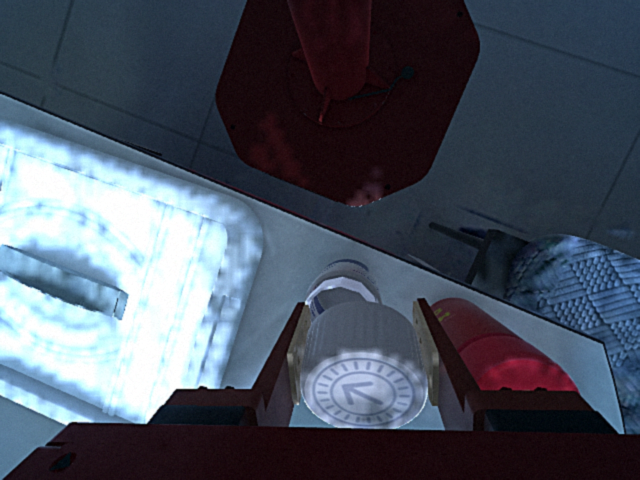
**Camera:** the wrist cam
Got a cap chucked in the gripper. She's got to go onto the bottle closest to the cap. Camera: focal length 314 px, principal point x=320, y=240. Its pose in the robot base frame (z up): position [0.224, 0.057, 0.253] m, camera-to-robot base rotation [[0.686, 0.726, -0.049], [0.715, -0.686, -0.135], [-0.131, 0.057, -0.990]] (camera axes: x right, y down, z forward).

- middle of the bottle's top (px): x=339, y=324
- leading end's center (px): x=361, y=344
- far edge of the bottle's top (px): x=335, y=362
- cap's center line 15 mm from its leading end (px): x=362, y=374
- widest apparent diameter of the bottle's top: 81 px
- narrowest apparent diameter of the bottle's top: 77 px
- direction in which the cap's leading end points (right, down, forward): [0.10, -0.45, 0.89]
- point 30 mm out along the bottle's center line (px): x=333, y=347
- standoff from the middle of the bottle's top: 23.7 mm
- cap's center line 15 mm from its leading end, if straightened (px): x=361, y=360
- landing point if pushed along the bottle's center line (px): x=361, y=326

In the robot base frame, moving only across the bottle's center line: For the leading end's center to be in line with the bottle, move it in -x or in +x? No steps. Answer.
-x

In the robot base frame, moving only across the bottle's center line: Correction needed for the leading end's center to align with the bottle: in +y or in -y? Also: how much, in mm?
7.6 mm -y

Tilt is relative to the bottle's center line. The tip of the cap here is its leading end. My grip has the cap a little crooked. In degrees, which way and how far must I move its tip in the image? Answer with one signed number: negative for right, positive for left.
-3°

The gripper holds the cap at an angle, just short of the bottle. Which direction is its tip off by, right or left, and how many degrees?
Left, 3 degrees

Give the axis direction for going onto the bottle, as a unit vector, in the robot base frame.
[0.00, 0.00, -1.00]

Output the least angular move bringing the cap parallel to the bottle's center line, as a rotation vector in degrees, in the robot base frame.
[-16, -18, 0]

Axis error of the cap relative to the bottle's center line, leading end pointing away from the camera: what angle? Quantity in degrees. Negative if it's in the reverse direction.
-23

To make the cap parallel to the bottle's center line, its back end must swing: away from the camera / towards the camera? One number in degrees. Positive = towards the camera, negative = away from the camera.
23
